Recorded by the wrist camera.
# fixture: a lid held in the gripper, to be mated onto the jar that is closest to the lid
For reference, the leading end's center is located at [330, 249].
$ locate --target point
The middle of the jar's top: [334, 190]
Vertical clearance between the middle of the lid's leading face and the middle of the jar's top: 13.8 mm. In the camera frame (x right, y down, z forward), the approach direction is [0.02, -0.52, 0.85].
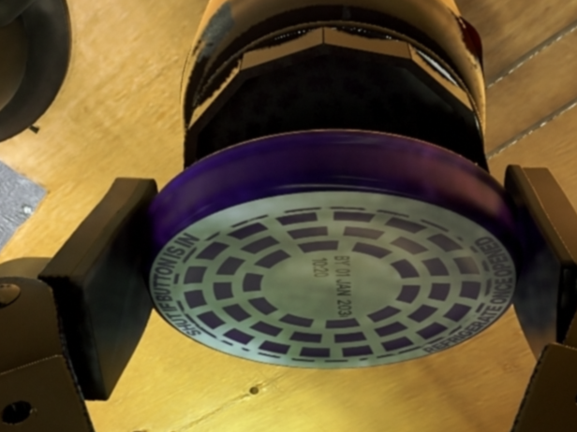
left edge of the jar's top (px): [179, 193]
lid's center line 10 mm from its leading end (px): [331, 299]
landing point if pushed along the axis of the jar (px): [330, 207]

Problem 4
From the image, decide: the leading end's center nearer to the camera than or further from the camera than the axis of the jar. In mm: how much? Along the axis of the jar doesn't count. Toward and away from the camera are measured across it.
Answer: 3.8 mm further

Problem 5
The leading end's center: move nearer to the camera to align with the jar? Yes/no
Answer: yes

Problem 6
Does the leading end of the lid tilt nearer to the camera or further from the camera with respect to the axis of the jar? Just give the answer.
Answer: nearer
